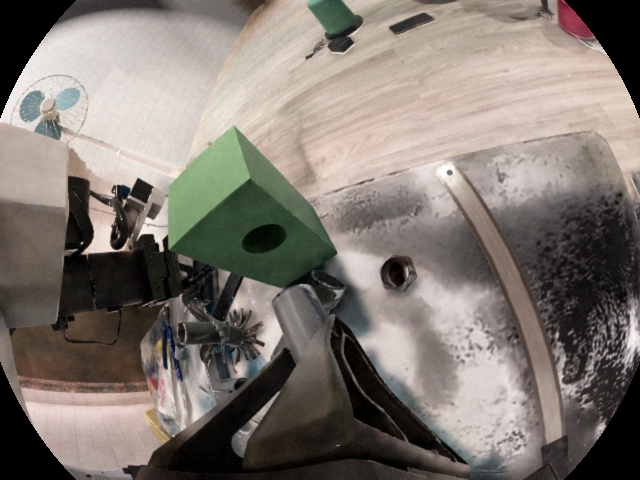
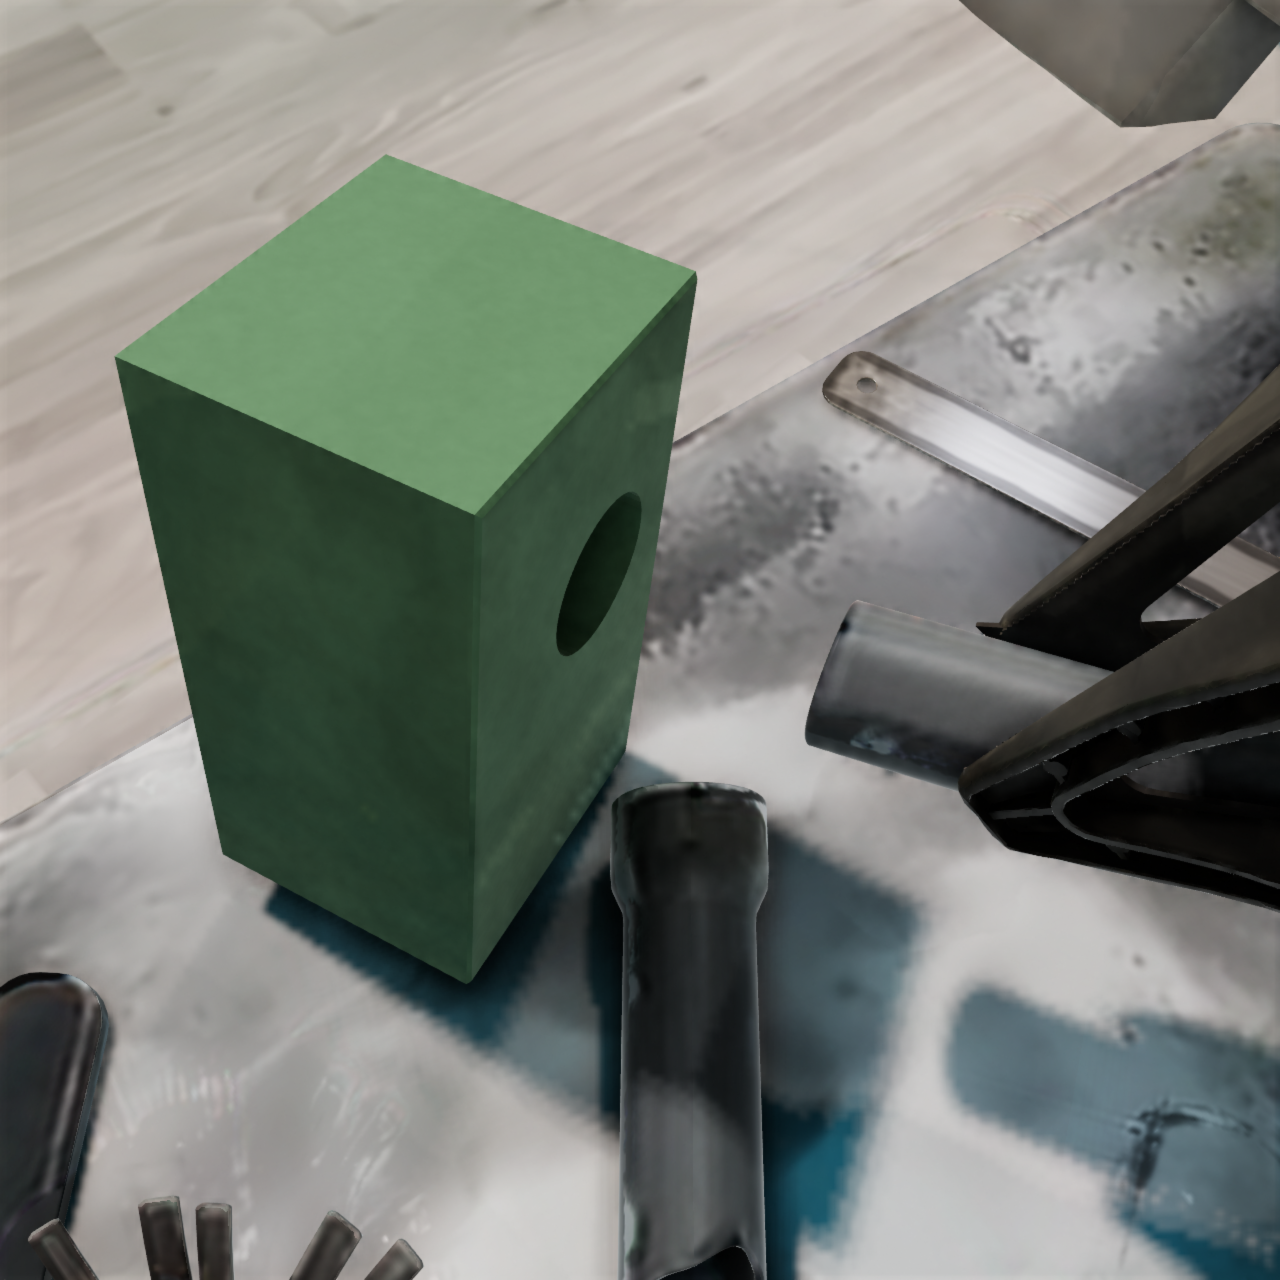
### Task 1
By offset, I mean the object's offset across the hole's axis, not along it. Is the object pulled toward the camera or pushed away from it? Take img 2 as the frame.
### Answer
pushed
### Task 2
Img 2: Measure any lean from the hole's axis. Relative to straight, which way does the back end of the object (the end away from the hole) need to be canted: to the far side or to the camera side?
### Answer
Far side
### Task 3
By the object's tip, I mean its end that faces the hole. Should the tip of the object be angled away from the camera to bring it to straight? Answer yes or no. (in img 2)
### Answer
no
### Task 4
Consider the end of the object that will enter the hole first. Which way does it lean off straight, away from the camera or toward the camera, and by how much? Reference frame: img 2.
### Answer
Away from the camera, 2°
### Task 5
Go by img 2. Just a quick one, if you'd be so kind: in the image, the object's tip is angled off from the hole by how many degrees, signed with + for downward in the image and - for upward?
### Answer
+7°
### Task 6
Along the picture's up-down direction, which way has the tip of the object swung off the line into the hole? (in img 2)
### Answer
Downward
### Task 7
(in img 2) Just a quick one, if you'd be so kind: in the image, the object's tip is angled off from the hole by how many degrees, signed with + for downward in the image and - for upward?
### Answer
+7°
